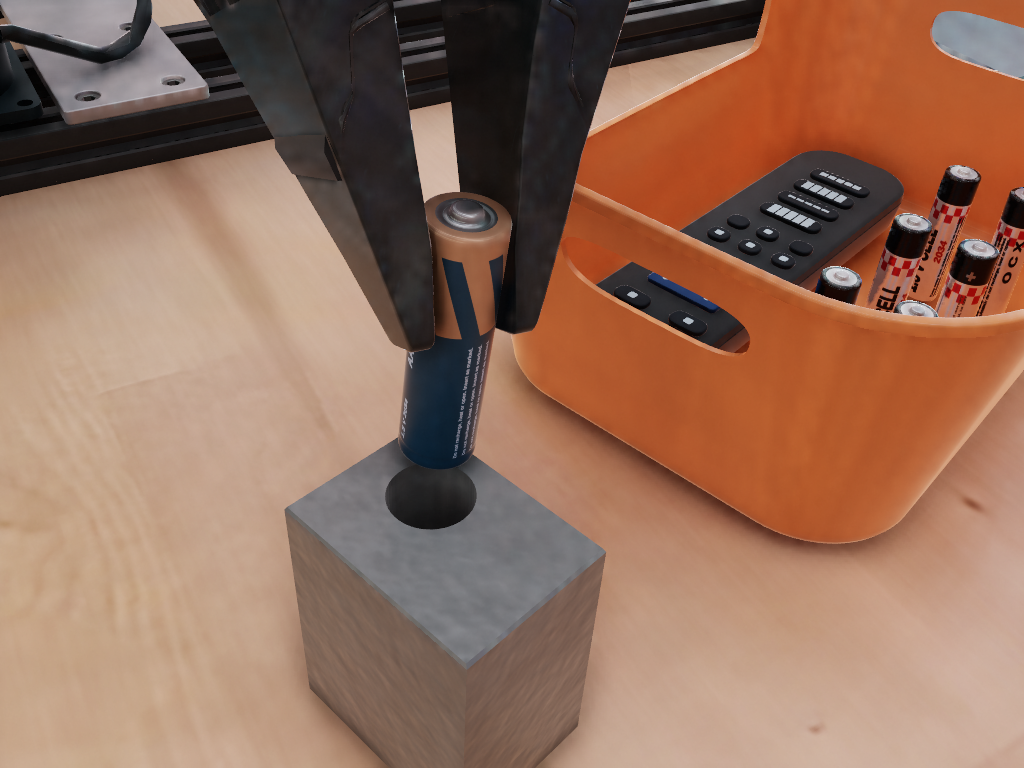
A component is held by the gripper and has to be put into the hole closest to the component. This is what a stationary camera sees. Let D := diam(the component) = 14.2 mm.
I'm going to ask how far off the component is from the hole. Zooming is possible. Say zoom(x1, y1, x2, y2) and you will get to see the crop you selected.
zoom(160, 190, 610, 640)
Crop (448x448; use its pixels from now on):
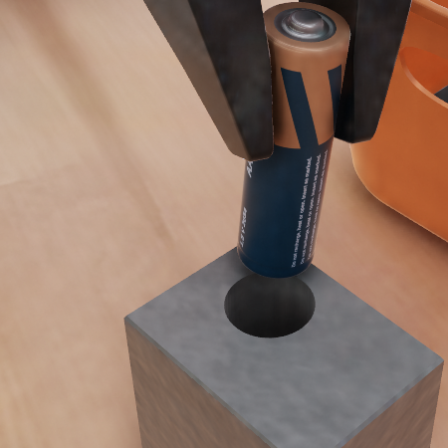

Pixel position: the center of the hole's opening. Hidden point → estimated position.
(269, 303)

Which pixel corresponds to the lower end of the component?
(275, 252)

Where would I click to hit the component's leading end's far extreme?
(275, 225)

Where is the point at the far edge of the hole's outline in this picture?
(269, 271)

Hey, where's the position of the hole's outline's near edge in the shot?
(269, 338)

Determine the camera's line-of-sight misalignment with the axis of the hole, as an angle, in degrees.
43.3°

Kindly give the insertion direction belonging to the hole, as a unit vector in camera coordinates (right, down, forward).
[-0.05, 0.76, 0.65]

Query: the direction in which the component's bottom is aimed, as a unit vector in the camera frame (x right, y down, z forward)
[-0.14, 0.75, 0.65]

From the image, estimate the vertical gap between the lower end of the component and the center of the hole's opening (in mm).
1 mm

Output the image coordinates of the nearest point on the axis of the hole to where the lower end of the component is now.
(269, 298)

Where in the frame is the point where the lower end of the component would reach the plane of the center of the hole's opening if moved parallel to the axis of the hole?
(275, 257)

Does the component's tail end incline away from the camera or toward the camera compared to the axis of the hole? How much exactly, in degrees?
Toward, 0.8°

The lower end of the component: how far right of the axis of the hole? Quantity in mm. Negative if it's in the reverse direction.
1

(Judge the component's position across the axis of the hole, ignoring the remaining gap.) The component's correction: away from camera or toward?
Toward the camera.

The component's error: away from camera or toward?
Away from the camera.

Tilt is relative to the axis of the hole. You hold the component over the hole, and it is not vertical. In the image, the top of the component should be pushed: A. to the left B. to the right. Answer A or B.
A
